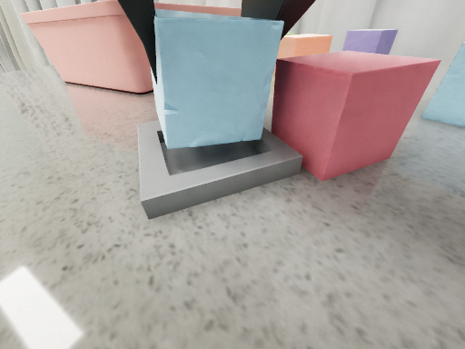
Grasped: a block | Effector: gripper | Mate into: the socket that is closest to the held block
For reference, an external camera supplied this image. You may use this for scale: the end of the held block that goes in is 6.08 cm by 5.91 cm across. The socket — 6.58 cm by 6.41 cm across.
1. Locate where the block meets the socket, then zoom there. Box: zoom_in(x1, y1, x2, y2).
zoom_in(110, 0, 360, 250)
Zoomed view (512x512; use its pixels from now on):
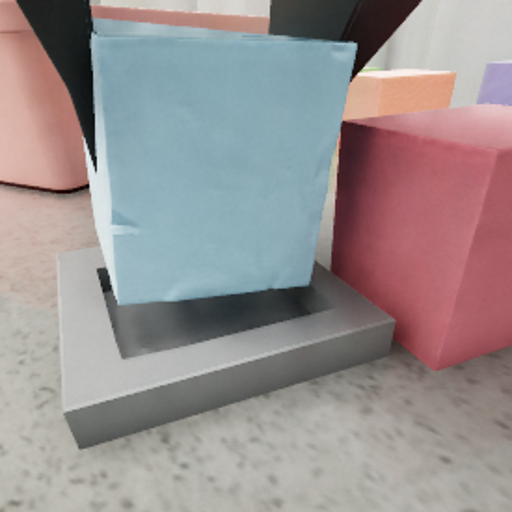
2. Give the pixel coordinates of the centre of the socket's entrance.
[203, 286]
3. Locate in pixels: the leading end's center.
[194, 254]
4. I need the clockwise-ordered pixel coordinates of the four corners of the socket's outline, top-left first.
[96, 268], [256, 238], [336, 308], [118, 363]
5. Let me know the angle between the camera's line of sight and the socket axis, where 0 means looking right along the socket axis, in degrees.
63 degrees
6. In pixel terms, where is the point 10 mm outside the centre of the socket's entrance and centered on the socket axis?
[200, 258]
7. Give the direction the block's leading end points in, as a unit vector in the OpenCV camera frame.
[-0.09, 0.78, 0.62]
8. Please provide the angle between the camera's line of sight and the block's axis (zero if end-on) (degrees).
65 degrees
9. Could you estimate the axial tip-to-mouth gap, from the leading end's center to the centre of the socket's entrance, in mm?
7.5 mm
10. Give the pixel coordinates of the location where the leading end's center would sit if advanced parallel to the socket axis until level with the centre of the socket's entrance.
[197, 274]
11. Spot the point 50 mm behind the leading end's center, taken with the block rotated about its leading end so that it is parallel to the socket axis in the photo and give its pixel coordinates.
[172, 82]
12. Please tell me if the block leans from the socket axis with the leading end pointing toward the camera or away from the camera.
Away
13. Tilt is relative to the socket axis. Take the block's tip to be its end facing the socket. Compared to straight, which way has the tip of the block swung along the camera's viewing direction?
Away from the camera
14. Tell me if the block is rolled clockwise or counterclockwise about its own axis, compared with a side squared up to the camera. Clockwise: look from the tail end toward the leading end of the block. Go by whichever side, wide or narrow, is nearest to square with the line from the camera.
Counterclockwise
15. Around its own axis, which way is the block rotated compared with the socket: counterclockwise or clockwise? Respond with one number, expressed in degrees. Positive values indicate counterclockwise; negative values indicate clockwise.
-1
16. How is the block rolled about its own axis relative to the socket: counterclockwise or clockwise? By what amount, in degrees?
Clockwise, 1 degree
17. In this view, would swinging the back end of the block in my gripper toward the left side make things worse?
No
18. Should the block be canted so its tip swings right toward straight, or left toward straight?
Right
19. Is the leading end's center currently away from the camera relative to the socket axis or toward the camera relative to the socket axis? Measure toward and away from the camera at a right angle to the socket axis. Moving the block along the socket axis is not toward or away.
Away
